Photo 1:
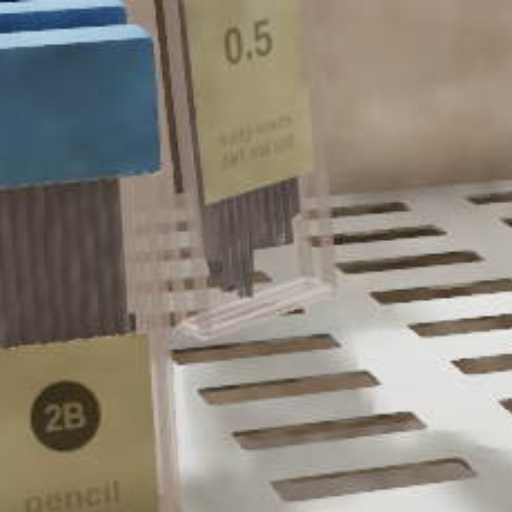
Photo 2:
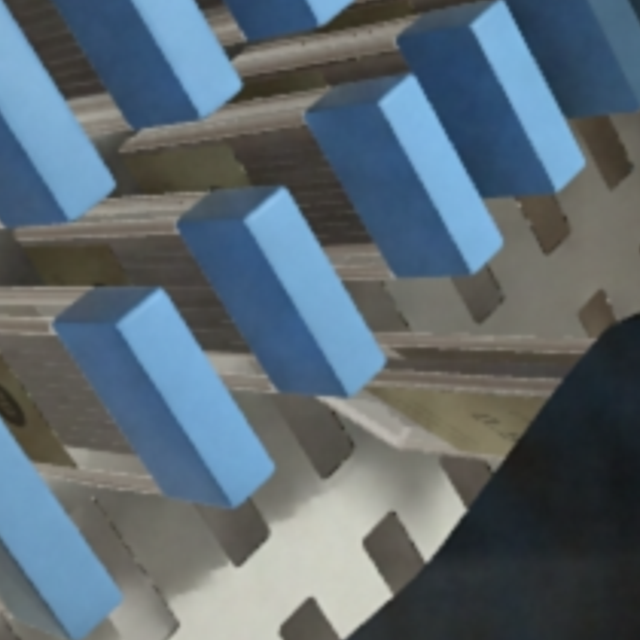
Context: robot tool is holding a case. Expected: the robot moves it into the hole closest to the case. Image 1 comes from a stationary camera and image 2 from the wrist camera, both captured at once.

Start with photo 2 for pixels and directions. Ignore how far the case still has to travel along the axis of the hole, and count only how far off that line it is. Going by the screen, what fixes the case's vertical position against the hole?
Bring it lower
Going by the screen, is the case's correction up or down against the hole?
The correction is down on the screen.
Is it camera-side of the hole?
No.
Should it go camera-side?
Yes.
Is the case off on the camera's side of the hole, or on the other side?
the other side
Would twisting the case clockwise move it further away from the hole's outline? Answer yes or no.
No
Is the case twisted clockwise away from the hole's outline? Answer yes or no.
No
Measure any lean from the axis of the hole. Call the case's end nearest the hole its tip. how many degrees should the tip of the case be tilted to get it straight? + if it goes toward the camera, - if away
+6.3°
